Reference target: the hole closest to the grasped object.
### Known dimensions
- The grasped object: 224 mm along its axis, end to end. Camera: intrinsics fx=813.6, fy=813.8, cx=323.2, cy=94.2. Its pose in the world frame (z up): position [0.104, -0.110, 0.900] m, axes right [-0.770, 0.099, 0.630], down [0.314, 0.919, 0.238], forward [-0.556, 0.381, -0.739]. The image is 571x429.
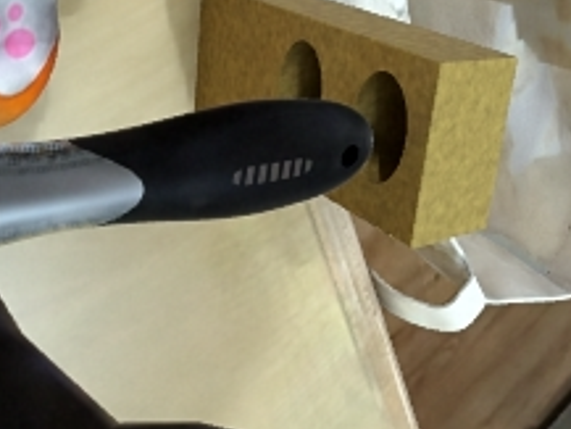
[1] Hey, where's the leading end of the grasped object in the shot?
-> [369, 141]
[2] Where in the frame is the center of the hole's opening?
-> [378, 128]
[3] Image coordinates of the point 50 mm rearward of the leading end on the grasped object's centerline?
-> [222, 164]
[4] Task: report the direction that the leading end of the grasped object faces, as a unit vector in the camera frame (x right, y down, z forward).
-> [0.75, -0.08, 0.65]
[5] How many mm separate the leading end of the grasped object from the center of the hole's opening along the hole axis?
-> 6.1 mm
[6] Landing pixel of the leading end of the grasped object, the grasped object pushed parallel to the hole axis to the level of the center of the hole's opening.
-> [385, 138]
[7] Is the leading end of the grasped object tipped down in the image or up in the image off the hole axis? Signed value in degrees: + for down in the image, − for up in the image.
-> 0
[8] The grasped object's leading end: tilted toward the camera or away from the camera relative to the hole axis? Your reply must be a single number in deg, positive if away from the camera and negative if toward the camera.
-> 2
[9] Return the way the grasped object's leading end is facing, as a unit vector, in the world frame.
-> [-0.97, 0.25, -0.03]
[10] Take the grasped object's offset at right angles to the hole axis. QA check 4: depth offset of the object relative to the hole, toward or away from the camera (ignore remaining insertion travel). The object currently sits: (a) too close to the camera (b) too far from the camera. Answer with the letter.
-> a
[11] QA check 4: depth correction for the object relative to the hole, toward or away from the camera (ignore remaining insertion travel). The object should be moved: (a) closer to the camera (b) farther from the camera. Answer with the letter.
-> b
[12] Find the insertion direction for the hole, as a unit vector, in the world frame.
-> [-0.97, 0.25, 0.00]
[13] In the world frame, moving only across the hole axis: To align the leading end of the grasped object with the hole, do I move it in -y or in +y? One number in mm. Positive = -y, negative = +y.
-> 2.2
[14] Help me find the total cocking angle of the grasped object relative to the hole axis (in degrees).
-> 2 degrees
